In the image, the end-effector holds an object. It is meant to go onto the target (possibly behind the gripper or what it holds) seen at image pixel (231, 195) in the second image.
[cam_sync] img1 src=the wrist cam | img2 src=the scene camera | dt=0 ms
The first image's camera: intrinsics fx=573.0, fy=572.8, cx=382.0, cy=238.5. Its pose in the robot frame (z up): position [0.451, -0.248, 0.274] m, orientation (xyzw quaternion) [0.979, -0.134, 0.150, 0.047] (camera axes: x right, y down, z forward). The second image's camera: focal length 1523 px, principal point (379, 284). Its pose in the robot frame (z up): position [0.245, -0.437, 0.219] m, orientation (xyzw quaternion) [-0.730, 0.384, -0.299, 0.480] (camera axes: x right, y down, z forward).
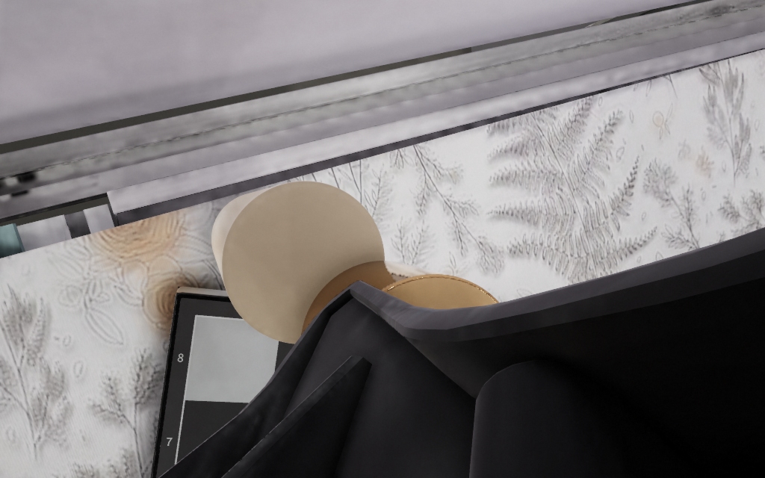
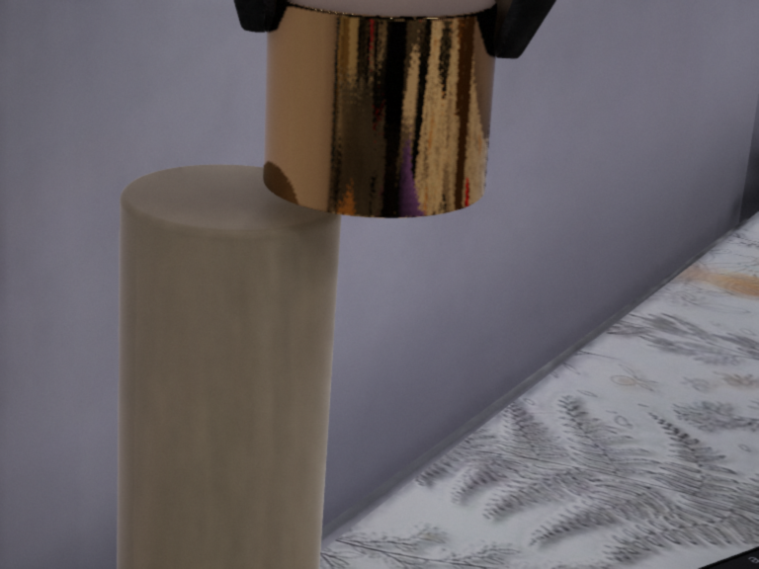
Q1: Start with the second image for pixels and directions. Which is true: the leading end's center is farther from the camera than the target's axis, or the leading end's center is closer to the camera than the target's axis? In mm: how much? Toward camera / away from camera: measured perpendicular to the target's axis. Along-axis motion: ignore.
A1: 3 mm closer
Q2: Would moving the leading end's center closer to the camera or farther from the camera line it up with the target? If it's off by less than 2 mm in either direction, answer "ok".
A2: farther
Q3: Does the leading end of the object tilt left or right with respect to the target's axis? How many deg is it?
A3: 1.0 degrees right
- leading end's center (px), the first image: (380, 341)
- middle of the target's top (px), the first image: (307, 263)
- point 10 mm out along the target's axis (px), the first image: (315, 267)
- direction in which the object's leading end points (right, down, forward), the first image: [-0.29, -0.04, 0.96]
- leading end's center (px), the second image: (374, 182)
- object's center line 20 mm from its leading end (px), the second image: (379, 80)
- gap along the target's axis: 5 mm
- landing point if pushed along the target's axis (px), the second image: (372, 208)
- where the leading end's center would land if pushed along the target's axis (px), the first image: (375, 336)
